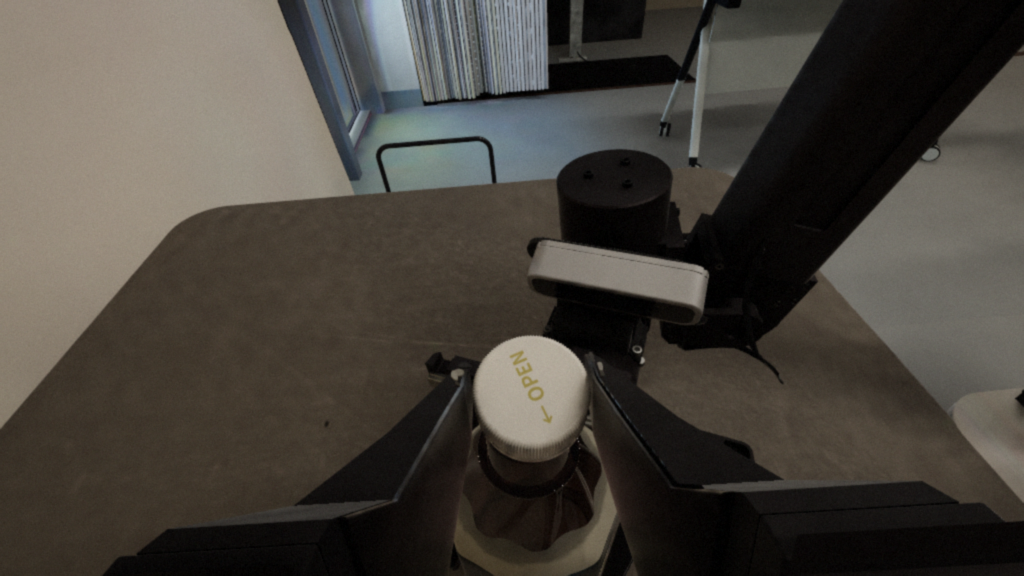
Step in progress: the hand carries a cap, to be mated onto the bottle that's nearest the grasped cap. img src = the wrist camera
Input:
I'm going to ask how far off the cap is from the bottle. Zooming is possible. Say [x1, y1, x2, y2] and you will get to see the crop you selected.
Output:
[470, 340, 630, 500]
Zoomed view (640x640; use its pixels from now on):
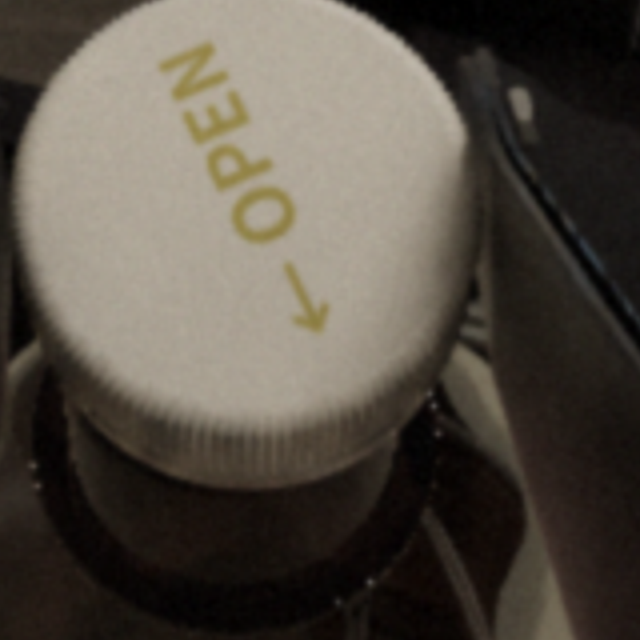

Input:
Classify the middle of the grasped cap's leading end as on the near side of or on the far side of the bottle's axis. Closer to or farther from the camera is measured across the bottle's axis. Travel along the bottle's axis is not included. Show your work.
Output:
Leading end at (246, 264), bottle at (226, 330)
Gap along the axis ≈ 5.5 mm
Pushed straight on, it lands at (248, 306)
Its miss has a component of 22.5 px to the far side
Scale that way ≈ 12.58 px/mm
Offset = 22.5 / 12.58 = 1.8 mm
Final answer: far side

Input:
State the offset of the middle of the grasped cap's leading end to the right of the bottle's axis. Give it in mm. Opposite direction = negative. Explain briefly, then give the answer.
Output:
Leading end at (246, 264), bottle at (226, 330)
Gap along the axis ≈ 5.5 mm
Pushed straight on, it lands at (248, 306)
Its miss has a component of 22.9 px right
Scale that way ≈ 14.0 px/mm
Offset = 22.9 / 14.0 = 1.6 mm
Final answer: 1.6

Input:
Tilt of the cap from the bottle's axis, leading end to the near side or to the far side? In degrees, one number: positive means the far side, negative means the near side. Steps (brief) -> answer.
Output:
If it were straight, the cap would be seen about 32° from end-on
It's seen about 18° from end-on
Its tail end leans 32 - 18 = 14° to the near side, so its leading end points to the far side
Final answer: 14

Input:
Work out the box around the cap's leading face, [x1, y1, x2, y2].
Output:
[32, 66, 462, 491]

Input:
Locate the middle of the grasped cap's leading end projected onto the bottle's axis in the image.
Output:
(224, 288)

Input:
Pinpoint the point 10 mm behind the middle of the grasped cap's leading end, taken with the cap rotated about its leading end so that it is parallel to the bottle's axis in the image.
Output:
(242, 181)
